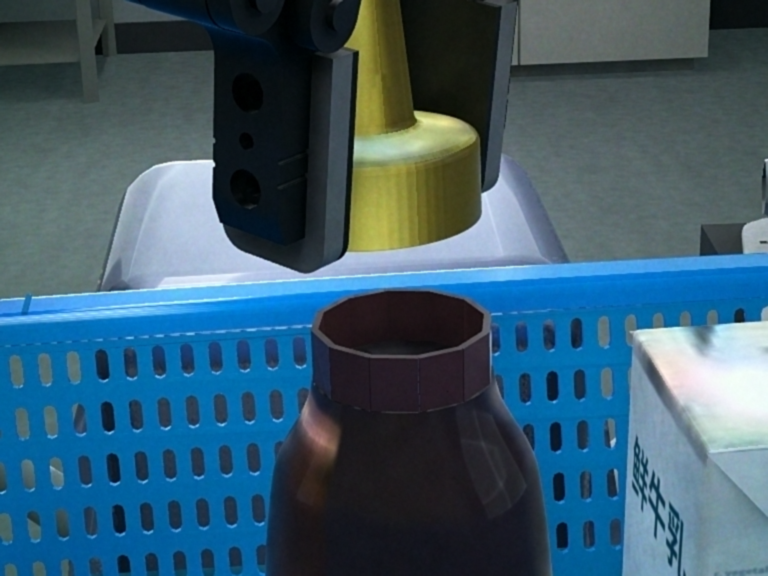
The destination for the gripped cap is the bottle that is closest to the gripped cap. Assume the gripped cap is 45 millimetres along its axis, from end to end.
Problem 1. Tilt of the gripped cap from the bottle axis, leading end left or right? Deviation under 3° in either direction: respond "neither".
neither
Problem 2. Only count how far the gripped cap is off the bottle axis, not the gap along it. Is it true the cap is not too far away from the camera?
Yes
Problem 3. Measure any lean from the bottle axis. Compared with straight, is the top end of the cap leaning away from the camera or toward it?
Away
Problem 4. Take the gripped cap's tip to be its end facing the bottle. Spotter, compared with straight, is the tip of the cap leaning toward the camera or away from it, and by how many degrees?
Toward the camera, 2°
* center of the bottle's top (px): (401, 321)
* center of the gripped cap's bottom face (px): (369, 217)
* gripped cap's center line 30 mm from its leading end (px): (360, 50)
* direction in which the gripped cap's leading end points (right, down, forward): [0.05, 0.94, 0.33]
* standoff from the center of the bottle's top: 23.7 mm
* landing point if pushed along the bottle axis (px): (373, 339)
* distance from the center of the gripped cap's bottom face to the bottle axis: 9.6 mm
